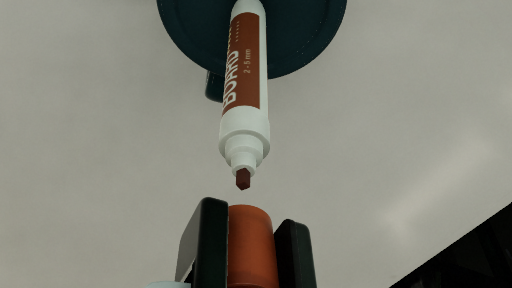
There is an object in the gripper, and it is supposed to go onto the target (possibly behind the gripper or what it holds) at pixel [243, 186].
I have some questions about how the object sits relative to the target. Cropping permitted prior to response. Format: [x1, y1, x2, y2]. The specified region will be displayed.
[170, 138, 320, 288]
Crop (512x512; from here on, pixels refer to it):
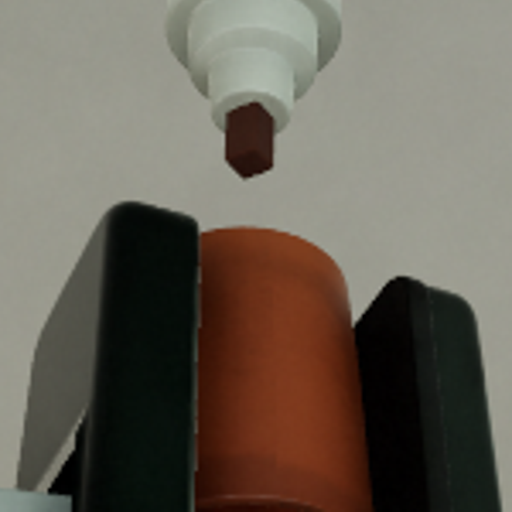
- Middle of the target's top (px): [249, 165]
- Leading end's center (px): [243, 295]
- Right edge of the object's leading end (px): [348, 296]
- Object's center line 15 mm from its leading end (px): [243, 446]
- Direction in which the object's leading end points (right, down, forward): [-0.03, -0.64, 0.77]
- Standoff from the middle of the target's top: 15 mm
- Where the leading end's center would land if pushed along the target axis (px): [247, 164]

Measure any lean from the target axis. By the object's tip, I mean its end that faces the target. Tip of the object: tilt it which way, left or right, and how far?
1.7° to the right

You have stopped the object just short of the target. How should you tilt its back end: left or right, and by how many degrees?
Left, 1.7°

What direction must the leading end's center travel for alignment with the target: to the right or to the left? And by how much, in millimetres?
0 mm

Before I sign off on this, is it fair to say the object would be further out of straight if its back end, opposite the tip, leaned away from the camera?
No

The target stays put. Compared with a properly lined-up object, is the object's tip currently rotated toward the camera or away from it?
The tip is rotated 5.3° away from the camera.

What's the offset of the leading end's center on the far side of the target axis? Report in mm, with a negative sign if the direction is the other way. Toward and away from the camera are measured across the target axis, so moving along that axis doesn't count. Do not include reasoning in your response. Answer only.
0
